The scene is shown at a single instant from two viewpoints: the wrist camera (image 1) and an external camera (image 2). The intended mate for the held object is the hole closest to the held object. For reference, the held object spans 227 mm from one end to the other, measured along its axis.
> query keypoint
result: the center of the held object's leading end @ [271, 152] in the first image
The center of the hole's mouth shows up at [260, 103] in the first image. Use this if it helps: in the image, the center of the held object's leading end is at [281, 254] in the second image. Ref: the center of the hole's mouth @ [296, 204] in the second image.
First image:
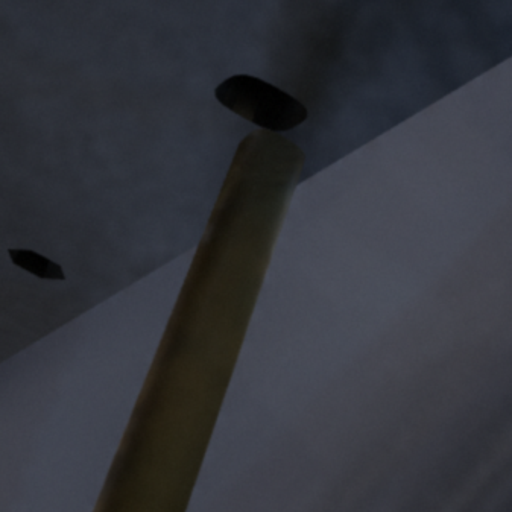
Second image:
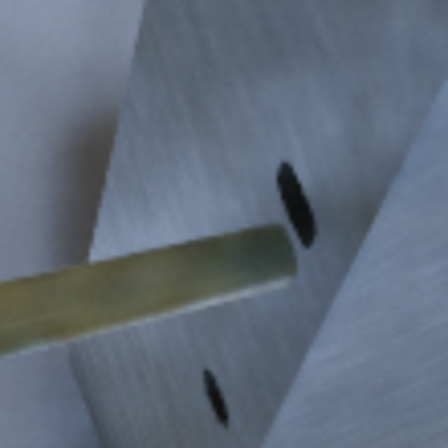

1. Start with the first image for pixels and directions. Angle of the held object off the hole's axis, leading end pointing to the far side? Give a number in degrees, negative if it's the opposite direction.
12
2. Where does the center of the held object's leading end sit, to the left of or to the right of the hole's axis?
Right
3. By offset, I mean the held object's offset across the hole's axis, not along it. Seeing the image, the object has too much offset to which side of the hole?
The right
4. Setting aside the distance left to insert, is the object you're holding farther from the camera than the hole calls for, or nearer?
Farther
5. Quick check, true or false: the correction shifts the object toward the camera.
True
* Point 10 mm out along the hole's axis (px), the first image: [205, 238]
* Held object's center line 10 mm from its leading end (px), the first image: [226, 274]
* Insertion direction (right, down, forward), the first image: [0.36, -0.85, 0.39]
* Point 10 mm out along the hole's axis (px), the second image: [156, 253]
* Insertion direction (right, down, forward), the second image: [0.92, -0.29, 0.25]
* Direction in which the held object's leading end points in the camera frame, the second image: [0.90, -0.16, 0.41]
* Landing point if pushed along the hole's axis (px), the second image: [306, 245]
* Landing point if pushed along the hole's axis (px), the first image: [280, 129]
